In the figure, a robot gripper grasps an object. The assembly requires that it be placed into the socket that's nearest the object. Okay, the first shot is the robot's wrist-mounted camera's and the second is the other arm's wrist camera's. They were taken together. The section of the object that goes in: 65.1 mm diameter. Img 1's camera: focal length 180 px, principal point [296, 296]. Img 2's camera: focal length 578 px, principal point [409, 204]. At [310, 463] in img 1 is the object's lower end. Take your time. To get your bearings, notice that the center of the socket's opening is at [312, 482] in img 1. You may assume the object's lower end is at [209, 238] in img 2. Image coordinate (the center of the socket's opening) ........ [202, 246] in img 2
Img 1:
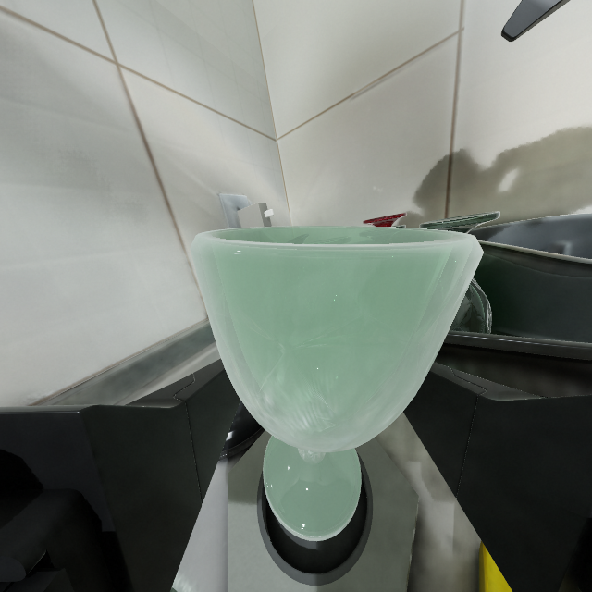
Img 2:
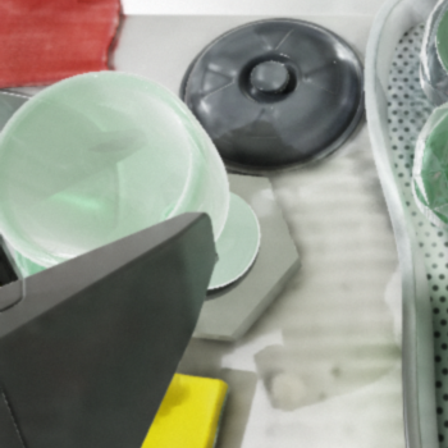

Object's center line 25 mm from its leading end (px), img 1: [312, 442]
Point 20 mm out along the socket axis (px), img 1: [307, 463]
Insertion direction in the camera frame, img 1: [0.18, 0.93, 0.31]
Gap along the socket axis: 6.6 mm
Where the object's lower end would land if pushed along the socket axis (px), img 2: [212, 241]
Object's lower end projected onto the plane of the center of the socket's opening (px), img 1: [312, 469]
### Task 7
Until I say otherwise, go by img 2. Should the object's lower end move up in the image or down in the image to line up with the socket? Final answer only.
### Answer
Down
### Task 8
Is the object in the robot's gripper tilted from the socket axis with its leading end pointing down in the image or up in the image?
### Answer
Up
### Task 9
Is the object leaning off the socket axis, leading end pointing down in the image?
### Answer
No
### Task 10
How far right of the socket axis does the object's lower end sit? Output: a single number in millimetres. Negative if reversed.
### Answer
6.0
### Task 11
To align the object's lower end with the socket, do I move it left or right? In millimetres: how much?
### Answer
6.0 mm left
